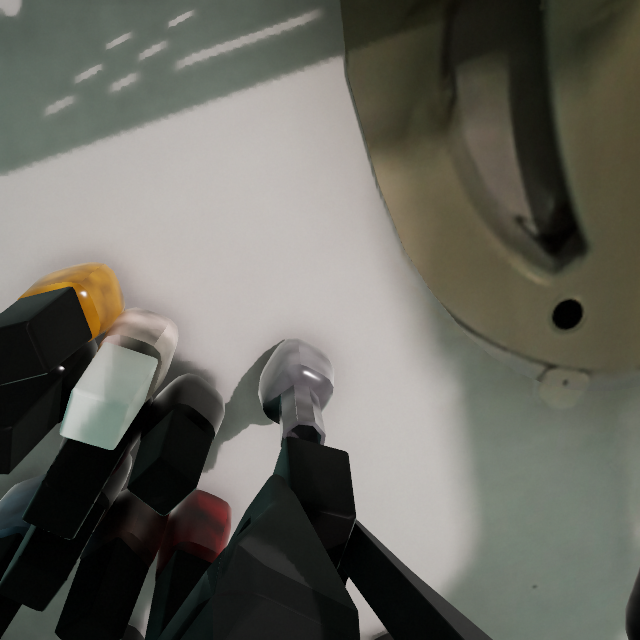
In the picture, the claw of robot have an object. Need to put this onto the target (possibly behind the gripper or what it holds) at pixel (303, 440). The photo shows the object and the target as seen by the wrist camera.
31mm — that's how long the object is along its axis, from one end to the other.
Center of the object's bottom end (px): (307, 473)
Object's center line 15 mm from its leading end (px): (310, 501)
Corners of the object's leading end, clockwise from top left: (285, 435), (350, 452), (329, 511), (265, 495)
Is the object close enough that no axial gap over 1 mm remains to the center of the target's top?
No
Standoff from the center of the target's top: 20 mm
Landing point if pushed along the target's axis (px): (303, 439)
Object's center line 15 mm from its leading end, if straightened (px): (311, 505)
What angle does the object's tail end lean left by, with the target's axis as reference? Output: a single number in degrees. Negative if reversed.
0.4
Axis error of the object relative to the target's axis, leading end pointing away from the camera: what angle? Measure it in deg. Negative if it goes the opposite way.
4.6
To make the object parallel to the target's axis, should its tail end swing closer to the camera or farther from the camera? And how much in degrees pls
4.6° farther
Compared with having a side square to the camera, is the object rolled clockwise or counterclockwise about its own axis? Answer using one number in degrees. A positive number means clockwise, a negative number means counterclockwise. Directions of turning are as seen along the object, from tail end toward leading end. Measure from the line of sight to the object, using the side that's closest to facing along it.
23.3
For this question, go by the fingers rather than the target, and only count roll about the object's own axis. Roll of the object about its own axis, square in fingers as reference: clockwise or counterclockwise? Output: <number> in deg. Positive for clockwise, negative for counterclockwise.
-14.9
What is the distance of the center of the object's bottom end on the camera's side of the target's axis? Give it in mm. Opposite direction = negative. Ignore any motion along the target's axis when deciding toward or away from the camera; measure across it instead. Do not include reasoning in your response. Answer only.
0
